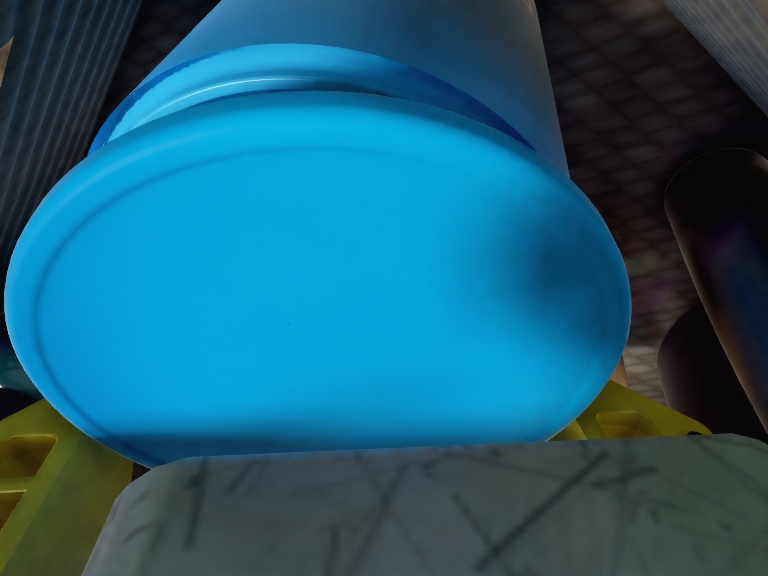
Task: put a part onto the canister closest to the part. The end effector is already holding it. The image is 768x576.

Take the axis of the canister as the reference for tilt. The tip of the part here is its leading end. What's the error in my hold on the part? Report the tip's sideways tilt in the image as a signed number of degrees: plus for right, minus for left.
-10°

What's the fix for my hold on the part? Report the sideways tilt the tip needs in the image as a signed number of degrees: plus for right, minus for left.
10°

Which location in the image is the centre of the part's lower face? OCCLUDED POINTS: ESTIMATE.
(332, 355)

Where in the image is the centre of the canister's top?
(324, 303)

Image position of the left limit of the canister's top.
(89, 243)

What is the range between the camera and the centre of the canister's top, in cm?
10.9 cm

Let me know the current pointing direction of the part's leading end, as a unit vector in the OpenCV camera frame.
[-0.05, -0.72, 0.69]

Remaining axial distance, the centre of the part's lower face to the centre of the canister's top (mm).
11.7 mm

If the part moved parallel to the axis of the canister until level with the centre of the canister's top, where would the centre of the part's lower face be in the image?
(343, 308)
